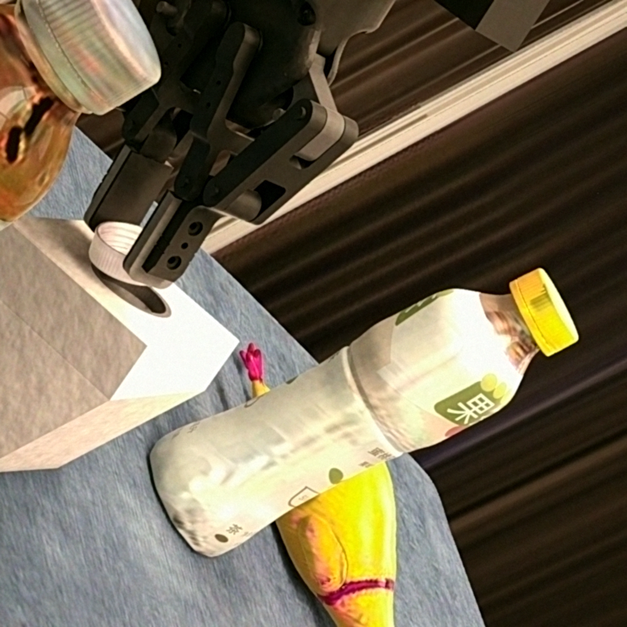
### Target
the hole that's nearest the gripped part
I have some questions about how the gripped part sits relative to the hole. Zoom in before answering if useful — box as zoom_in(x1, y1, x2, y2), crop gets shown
zoom_in(50, 200, 210, 360)
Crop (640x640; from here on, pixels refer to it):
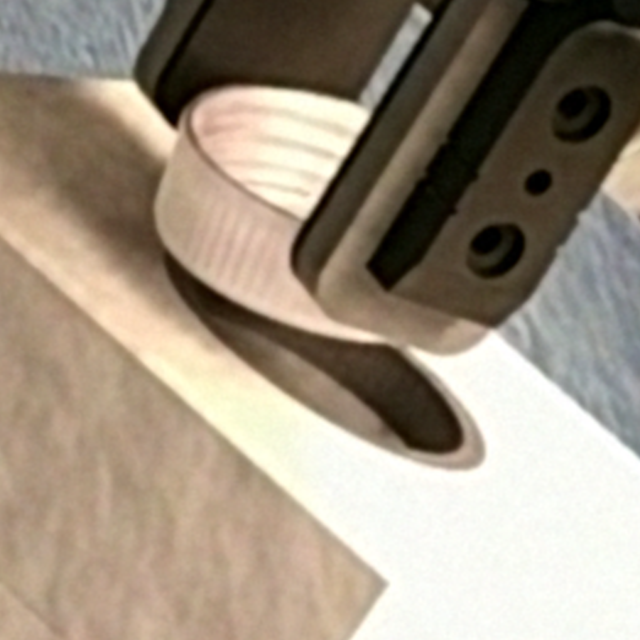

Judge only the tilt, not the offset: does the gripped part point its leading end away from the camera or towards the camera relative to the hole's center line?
Away

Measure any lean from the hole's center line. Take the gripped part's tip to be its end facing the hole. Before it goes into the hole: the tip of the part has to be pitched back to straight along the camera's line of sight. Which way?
Toward the lens

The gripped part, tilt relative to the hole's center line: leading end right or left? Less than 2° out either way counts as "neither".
Right

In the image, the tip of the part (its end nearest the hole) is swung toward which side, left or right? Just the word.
right

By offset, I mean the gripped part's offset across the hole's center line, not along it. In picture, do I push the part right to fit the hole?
Yes

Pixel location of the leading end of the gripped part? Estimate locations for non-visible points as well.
[303, 264]

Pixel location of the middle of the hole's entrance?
[326, 354]

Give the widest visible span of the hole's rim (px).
329

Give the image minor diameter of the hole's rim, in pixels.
95

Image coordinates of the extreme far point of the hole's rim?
[352, 315]

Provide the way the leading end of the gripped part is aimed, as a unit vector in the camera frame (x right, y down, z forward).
[-0.36, 0.85, 0.39]

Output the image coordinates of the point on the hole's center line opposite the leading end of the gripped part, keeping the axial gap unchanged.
[362, 301]

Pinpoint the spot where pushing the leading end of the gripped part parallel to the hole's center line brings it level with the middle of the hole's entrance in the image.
[268, 317]
